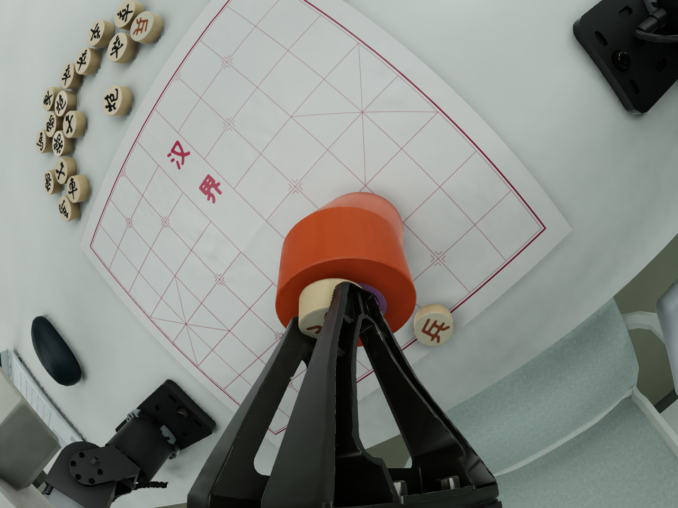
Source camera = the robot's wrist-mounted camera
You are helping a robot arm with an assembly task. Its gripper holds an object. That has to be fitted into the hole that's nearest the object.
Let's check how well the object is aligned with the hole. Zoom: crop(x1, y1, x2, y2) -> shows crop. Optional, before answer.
crop(270, 210, 440, 380)
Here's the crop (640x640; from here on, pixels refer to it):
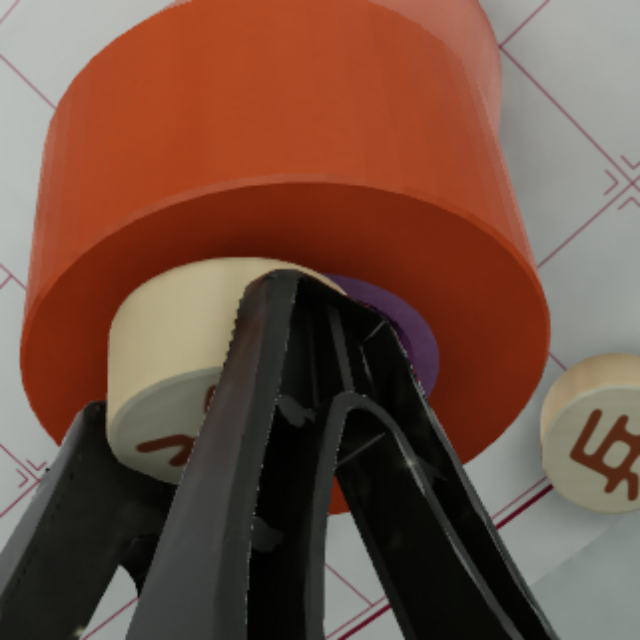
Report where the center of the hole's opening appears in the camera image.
[288, 378]
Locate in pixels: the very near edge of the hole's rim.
[283, 290]
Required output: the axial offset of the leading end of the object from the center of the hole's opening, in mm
3.2
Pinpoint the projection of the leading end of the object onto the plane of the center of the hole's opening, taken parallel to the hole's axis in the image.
[234, 307]
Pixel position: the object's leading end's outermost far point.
[242, 398]
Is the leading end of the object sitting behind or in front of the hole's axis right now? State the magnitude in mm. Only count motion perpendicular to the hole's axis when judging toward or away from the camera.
11.8 mm in front
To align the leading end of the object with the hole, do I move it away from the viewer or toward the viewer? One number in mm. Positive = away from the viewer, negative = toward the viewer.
11.8
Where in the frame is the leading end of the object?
[235, 331]
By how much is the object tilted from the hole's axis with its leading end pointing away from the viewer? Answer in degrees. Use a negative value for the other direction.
-6.0
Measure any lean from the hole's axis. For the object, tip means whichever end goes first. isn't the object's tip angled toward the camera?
yes
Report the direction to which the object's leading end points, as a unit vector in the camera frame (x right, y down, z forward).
[-0.05, -0.73, 0.68]
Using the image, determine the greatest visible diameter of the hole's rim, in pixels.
257
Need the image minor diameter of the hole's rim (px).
162
